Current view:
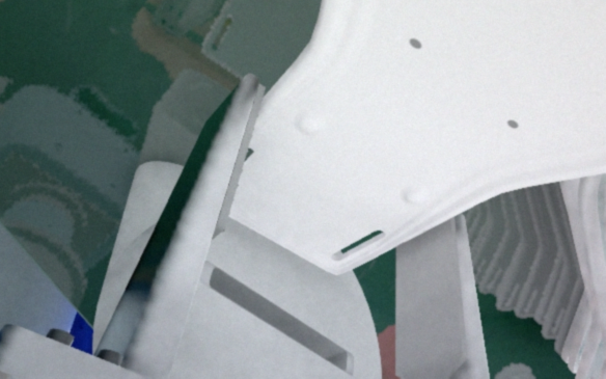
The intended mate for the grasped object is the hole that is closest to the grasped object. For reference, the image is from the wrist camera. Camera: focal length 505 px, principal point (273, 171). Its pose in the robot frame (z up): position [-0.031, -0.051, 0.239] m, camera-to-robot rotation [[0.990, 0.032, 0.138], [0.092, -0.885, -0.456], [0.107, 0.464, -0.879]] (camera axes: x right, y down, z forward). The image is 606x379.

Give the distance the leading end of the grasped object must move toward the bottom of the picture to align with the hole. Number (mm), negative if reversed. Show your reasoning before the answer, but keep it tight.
Leading end at (267, 231), hole at (283, 321)
Gap along the axis ≈ 15.4 mm
Pushed straight in, it lands at (240, 246)
Its miss has a component of 86.6 px toward the top of the picture
Scale that way ≈ 2.73 px/mm
Offset = 86.6 / 2.73 = 31.7 mm
Answer: 31.7
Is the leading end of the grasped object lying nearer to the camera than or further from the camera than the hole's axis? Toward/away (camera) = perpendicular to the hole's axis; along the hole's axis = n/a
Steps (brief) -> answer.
Leading end at (267, 231), hole at (283, 321)
Gap along the axis ≈ 15.4 mm
Pushed straight in, it lands at (240, 246)
Its miss has a component of 8.7 px nearer to the camera
Scale that way ≈ 1.85 px/mm
Offset = 8.7 / 1.85 = 4.7 mm
Answer: nearer
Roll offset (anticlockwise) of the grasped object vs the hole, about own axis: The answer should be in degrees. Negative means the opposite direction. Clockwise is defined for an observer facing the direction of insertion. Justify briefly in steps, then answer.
Across its leading end, its midline runs from (190, 187) to (335, 269)
Matched to the hole, that would run from (191, 185) to (335, 271)
So it's rolled about 2° anticlockwise
Answer: 2
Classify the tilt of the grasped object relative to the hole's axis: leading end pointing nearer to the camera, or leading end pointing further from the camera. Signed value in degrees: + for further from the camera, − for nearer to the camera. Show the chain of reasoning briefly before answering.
If it were straight, the grasped object would be seen about 50° from end-on
It's seen about 45° from end-on
Its back end leans 50 - 45 = 5° nearer to the camera, so its leading end points further from the camera
Answer: 5
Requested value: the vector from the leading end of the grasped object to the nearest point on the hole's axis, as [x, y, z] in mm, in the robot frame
[16.9, -21.8, 16.5]
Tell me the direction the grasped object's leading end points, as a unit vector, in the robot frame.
[-0.47, -0.79, -0.39]
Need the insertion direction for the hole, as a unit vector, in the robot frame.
[-0.57, -0.73, -0.38]
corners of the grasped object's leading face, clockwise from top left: (193, 180), (335, 262), (334, 277), (187, 195)
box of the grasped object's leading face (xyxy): [187, 180, 335, 277]
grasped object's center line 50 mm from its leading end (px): (365, 159)
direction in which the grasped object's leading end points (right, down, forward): [-0.58, 0.50, 0.64]
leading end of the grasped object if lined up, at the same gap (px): (313, 309)
